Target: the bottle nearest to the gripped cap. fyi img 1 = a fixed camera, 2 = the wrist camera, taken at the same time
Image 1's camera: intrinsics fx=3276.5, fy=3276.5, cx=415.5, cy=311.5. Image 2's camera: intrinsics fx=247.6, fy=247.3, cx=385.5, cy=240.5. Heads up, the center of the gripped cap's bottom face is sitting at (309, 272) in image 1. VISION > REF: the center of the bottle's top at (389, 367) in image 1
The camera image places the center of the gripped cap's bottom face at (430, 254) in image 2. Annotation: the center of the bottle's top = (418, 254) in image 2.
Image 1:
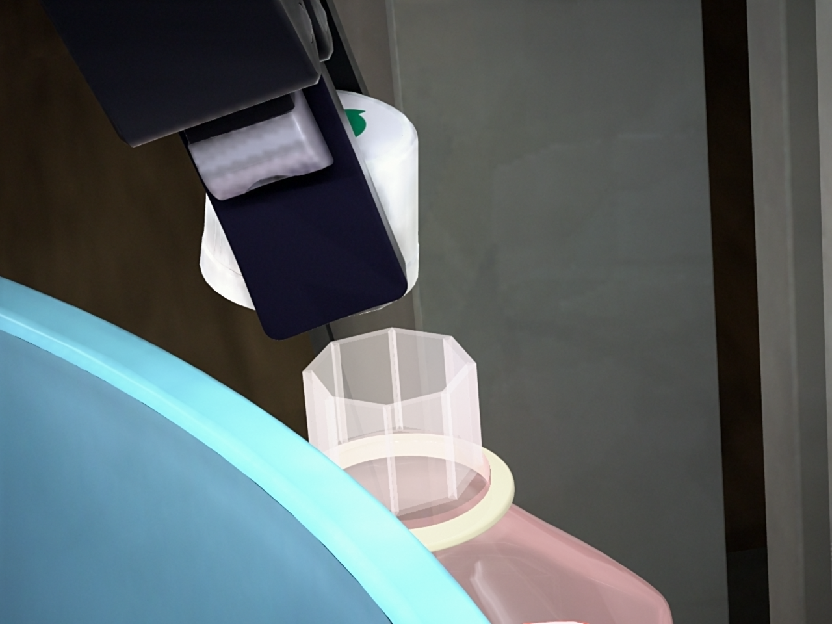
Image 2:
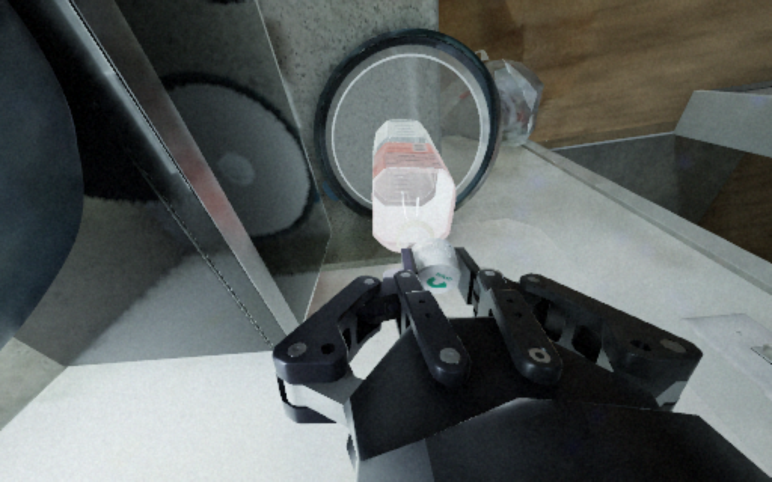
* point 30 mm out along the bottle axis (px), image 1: (373, 181)
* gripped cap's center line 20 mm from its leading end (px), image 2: (435, 276)
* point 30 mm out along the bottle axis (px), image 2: (422, 282)
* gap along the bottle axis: 13.1 mm
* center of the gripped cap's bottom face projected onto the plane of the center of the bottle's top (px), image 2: (428, 242)
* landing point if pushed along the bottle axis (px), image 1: (317, 351)
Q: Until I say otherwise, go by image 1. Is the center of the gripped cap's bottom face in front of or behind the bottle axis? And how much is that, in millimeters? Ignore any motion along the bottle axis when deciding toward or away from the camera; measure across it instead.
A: behind, 7.1 mm
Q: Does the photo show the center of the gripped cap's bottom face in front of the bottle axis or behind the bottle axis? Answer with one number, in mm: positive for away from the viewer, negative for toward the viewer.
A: 7.1
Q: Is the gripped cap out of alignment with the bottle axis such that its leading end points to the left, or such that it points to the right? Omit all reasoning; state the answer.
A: left
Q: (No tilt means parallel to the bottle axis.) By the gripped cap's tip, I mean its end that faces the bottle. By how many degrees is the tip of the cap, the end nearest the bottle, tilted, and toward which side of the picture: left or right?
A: 6° to the left
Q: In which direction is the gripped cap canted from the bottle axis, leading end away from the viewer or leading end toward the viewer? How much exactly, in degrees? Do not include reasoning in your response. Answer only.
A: 0°
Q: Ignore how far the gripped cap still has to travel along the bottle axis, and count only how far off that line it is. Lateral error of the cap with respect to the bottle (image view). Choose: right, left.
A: Left
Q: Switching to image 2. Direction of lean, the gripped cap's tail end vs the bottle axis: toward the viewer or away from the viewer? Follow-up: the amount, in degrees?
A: away, 6°
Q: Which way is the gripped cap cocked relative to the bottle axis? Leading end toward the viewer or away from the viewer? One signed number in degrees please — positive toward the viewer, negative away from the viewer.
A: 6
